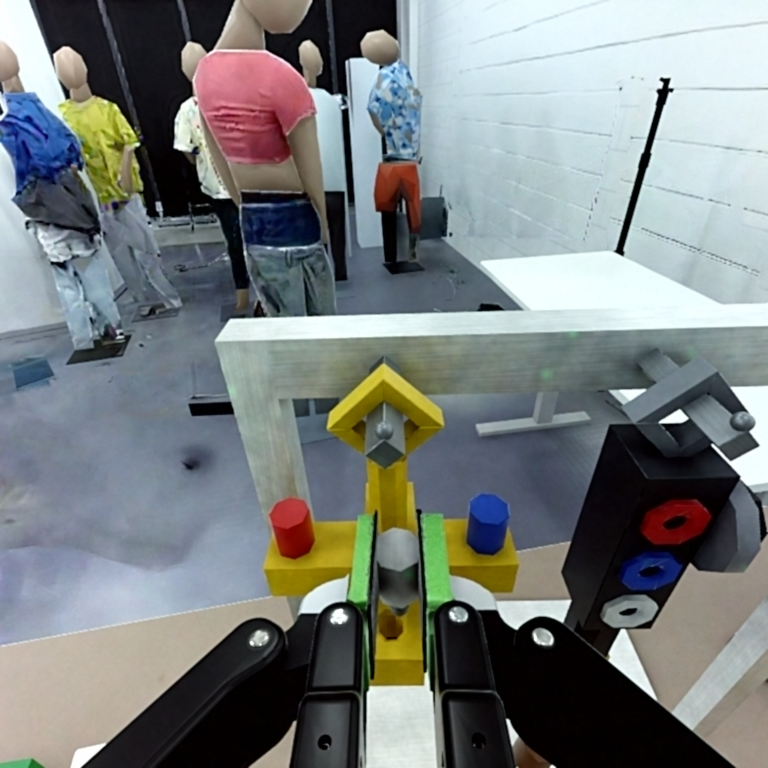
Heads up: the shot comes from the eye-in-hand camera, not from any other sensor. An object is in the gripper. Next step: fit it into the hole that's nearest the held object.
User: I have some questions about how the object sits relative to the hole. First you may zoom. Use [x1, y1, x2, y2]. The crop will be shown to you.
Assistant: [350, 550, 470, 670]
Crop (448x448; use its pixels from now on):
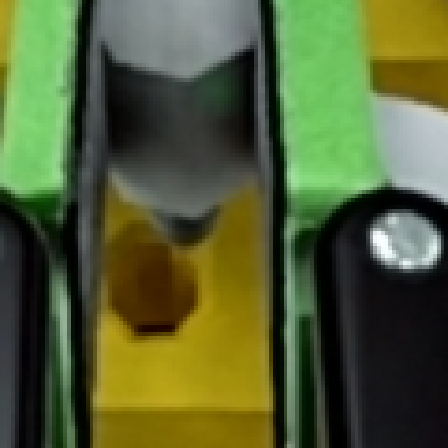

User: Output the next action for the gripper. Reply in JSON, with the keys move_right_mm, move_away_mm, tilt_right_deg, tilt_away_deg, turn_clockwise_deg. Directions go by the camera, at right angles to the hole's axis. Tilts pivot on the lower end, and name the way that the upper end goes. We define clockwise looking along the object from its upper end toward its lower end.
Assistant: {"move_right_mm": -3.3, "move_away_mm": -2.7, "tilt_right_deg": 1, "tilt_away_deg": -1, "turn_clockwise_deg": 0}

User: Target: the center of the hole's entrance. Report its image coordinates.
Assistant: (153, 280)

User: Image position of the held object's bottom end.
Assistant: (185, 234)

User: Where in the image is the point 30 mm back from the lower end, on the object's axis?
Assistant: (177, 48)

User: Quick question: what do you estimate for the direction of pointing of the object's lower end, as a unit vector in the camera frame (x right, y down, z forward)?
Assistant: [0.04, 0.84, 0.53]

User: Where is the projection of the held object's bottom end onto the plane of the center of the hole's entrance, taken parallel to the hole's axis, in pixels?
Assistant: (185, 251)
